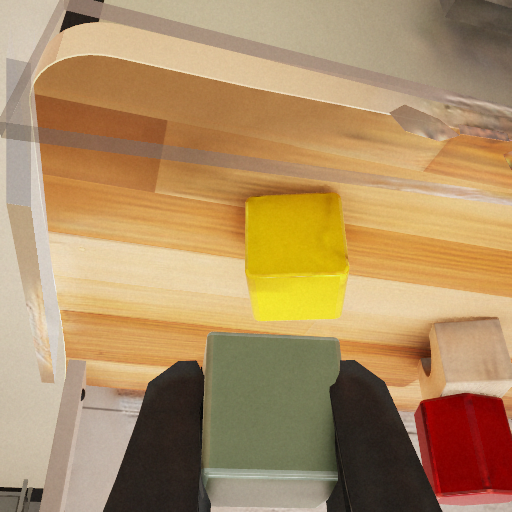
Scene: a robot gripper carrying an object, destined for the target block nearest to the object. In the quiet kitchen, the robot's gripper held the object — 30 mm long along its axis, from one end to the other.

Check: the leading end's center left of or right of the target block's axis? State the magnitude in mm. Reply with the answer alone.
left, 9.4 mm

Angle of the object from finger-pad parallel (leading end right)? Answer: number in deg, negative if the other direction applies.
1

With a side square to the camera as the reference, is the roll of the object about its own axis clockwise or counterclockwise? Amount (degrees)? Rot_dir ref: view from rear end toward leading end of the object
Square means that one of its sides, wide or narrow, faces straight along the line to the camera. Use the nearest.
clockwise, 10 degrees

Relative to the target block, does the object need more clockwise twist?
No.

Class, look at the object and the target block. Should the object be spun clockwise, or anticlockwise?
anticlockwise

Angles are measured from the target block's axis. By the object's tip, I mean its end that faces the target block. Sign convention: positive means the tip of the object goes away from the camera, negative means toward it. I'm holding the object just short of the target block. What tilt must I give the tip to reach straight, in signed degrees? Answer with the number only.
-4

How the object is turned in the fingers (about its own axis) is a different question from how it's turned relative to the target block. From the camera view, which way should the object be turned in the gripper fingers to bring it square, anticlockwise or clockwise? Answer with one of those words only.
anticlockwise

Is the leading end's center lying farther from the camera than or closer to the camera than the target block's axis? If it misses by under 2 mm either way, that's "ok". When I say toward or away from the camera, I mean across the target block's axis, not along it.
closer

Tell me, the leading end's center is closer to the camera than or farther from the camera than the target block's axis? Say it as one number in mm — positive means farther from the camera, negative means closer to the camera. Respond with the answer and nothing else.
-19.3

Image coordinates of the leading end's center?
(264,359)

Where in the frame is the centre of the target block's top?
(297,300)

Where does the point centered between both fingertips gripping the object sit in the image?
(265,387)

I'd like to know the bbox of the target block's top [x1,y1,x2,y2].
[246, 273, 349, 323]

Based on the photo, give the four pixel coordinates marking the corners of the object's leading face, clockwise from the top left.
(207,327), (340,335), (310,385), (199,380)

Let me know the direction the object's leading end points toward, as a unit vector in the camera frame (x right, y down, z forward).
[-0.01, -0.81, 0.59]

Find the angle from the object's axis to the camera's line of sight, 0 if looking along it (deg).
65 degrees

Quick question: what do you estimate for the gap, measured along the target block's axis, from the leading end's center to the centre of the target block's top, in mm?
25.5 mm

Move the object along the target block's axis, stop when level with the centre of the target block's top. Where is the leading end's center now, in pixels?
(263,268)
